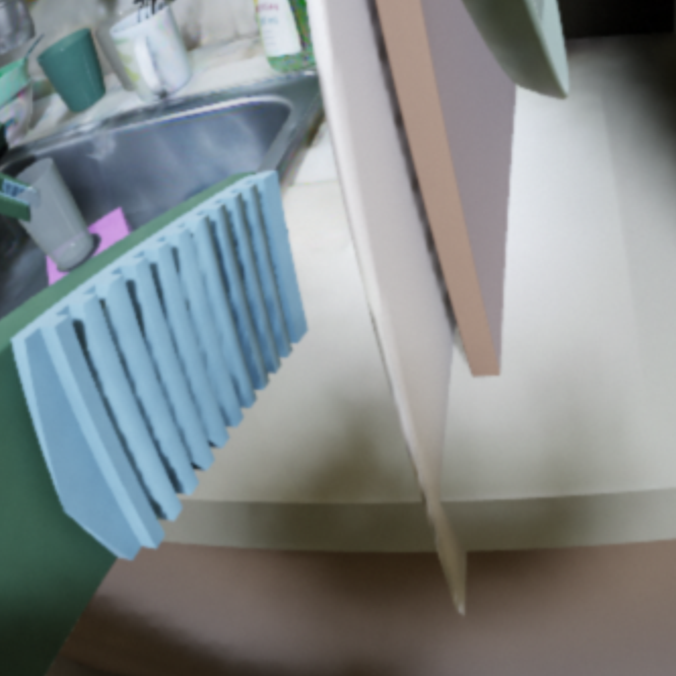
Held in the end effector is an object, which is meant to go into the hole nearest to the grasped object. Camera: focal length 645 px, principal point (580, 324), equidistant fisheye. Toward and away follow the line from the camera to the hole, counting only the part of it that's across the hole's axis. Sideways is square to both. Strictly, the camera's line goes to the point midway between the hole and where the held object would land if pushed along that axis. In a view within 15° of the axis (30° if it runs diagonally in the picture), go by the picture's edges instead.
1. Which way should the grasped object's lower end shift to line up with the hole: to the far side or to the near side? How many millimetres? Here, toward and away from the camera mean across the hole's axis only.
Can't tell exactly from this view: probably between 9.0 mm to the near side and 15.0 mm to the far side. A closer look or another angle would help.
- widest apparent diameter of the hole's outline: 49 px
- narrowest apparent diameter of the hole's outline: 20 px
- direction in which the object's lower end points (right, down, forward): [0.08, 0.66, 0.75]
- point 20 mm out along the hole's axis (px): (70, 239)
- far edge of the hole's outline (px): (73, 244)
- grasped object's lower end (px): (76, 253)

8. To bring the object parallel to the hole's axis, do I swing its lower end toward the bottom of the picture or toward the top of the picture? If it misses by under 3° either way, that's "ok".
ok
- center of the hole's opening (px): (78, 252)

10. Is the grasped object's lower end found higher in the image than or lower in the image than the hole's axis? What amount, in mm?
Unclear from this view: somewhere between 4.0 mm higher and 7.0 mm lower. I'd look again from closer, or from another side.
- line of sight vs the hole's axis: 65°
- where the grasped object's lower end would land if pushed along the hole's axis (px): (77, 255)
